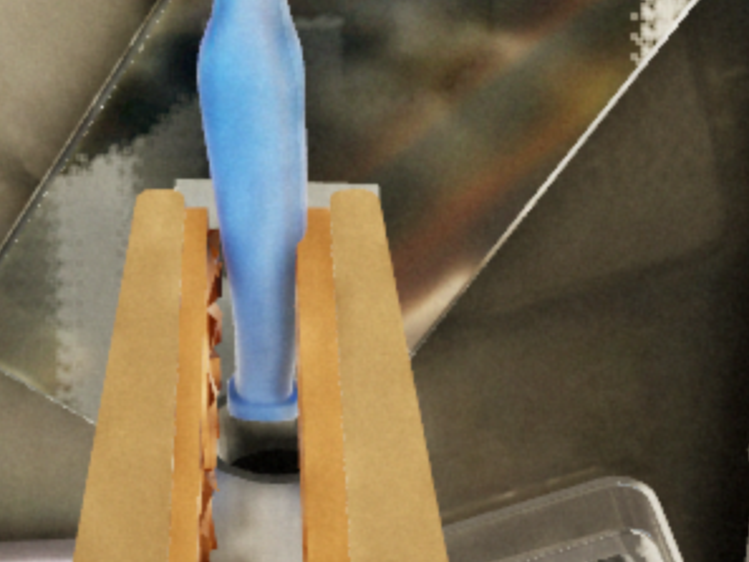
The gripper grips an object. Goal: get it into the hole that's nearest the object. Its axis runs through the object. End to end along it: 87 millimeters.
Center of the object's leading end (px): [263, 414]
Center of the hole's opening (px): [266, 431]
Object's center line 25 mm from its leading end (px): [259, 323]
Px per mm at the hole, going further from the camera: 8.8

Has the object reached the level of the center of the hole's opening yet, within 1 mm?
Yes
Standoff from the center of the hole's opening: 0.4 mm
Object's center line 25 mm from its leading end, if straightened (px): [258, 331]

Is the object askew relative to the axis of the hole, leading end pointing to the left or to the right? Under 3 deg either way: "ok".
ok

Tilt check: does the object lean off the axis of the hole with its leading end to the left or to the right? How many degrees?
0 deg

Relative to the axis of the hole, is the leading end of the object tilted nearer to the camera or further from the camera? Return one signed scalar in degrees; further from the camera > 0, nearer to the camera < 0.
-2

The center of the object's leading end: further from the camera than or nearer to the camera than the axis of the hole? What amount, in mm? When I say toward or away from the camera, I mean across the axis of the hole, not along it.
Further, 1.7 mm

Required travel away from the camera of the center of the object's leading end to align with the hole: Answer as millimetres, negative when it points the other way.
-1.7
